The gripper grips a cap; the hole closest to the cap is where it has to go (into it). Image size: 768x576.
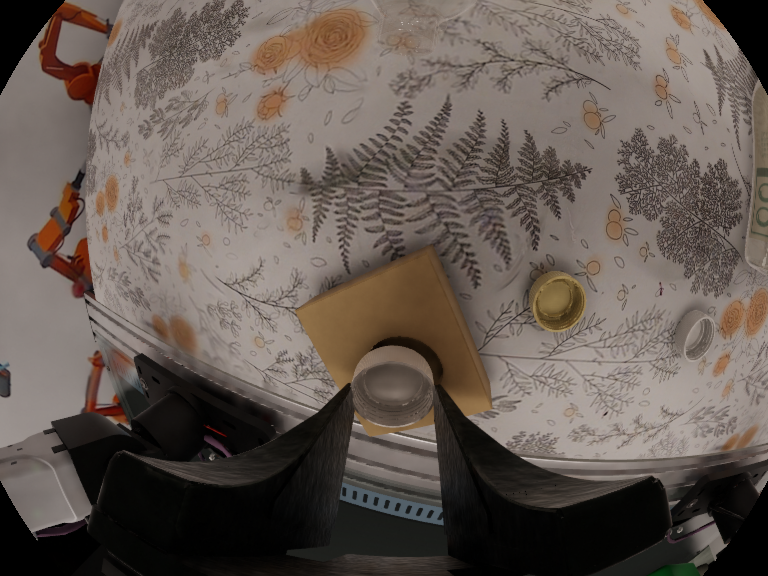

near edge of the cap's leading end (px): (405, 345)
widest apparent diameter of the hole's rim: 78 px
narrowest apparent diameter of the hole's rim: 64 px
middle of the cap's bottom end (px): (393, 377)
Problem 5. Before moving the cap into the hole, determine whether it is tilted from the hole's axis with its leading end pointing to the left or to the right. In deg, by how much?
11 deg left
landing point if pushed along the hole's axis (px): (395, 373)
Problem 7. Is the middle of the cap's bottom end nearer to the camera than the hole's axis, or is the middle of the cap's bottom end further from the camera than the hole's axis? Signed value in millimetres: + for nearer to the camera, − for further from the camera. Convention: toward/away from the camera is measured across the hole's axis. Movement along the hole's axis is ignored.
-2.7
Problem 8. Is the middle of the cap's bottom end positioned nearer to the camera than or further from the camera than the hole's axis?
further
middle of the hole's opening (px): (403, 371)
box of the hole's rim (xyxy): [365, 336, 442, 402]
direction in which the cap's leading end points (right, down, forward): [0.06, -0.30, 0.95]
